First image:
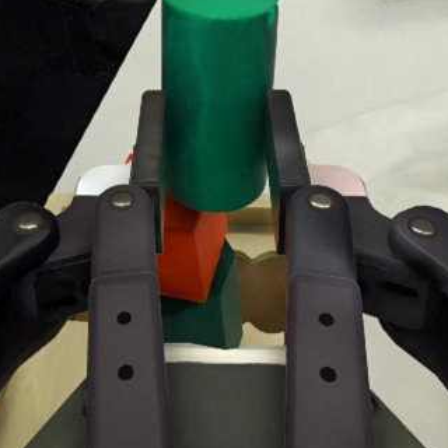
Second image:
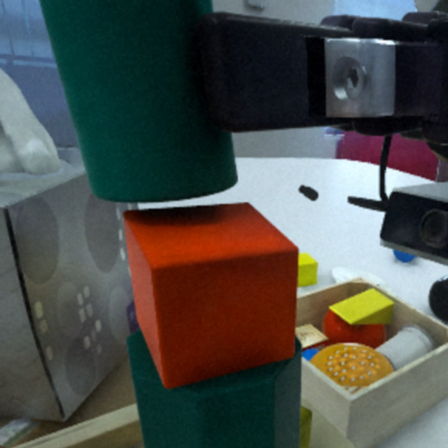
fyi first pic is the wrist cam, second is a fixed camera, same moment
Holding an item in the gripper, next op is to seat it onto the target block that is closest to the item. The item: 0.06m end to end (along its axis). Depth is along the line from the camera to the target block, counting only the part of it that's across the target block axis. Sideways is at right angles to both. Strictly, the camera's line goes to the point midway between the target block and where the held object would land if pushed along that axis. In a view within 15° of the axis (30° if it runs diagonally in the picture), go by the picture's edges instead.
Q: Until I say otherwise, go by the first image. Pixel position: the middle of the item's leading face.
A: (214, 177)
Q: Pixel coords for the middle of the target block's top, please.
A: (158, 188)
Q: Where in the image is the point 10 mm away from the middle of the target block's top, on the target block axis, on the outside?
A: (153, 163)
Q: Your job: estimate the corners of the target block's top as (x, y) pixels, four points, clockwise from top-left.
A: (129, 150), (218, 160), (193, 233), (94, 219)
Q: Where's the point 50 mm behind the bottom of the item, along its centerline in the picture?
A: (219, 25)
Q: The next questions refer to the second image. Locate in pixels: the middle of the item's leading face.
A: (169, 188)
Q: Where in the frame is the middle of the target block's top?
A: (208, 226)
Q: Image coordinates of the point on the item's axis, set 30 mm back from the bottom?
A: (138, 40)
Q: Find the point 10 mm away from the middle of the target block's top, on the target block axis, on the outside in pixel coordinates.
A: (206, 180)
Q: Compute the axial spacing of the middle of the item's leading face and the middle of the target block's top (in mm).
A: 3.5 mm
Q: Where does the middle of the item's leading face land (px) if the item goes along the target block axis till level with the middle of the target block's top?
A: (170, 202)
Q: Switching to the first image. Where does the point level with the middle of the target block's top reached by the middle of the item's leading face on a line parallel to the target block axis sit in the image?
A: (215, 185)
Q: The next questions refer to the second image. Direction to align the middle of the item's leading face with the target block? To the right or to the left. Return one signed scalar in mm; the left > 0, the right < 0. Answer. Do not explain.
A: -7.6
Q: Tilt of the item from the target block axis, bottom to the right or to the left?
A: Right
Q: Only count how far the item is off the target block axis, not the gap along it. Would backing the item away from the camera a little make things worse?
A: Yes
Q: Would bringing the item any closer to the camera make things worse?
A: No
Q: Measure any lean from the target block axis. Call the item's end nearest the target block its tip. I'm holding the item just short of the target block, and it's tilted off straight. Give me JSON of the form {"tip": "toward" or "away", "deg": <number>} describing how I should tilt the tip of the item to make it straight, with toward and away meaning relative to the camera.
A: {"tip": "away", "deg": 6}
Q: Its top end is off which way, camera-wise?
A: Away from the camera.
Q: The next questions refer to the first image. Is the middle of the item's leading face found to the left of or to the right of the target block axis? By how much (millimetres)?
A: Right, 16.8 mm
